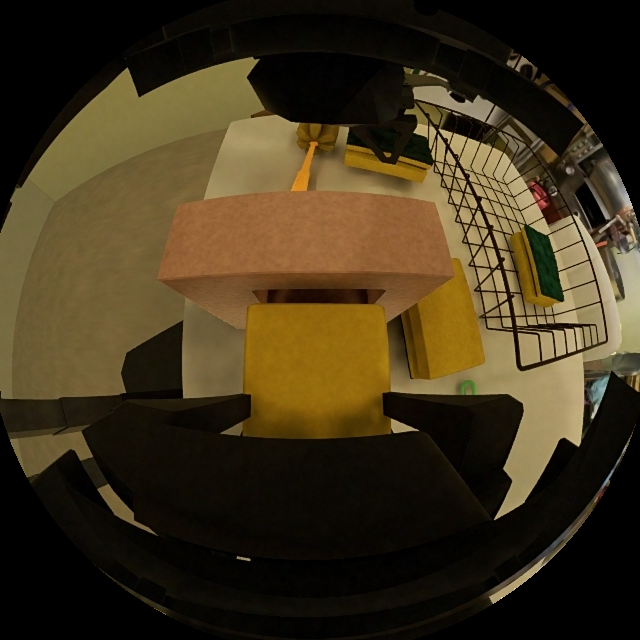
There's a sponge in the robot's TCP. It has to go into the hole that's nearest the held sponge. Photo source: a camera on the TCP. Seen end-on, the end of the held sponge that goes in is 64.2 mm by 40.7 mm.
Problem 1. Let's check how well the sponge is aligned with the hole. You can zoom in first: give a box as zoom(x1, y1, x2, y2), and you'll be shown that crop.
zoom(180, 240, 430, 490)
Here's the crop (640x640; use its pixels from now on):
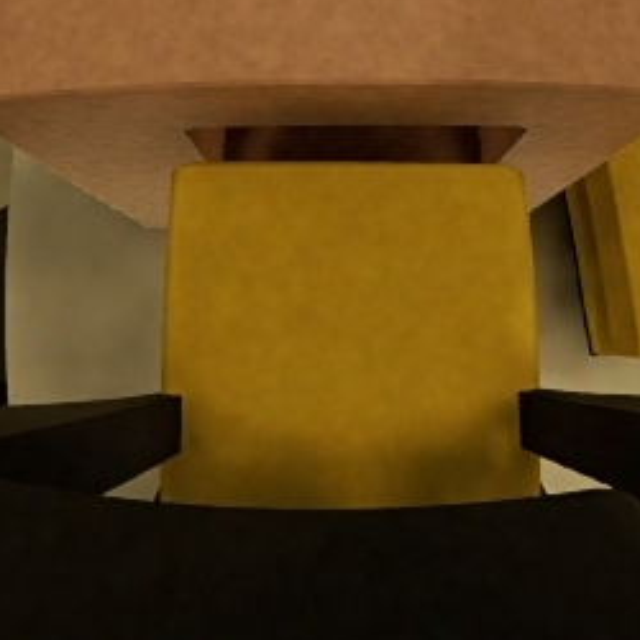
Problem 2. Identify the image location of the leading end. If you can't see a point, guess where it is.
(347, 191)
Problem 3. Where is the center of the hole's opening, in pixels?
(355, 158)
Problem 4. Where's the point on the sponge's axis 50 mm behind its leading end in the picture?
(349, 438)
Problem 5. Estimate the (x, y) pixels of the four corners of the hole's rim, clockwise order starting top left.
(181, 128), (531, 126), (480, 181), (222, 183)
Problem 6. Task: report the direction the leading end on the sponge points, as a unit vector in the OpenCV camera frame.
[-0.01, -0.96, 0.29]
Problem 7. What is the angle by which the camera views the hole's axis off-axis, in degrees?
73°
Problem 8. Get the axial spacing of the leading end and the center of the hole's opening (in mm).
7.8 mm
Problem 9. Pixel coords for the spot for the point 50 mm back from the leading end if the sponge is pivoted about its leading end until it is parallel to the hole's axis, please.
(351, 436)
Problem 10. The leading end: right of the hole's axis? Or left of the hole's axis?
Left
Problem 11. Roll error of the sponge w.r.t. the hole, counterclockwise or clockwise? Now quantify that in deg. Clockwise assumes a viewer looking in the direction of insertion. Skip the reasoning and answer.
0°
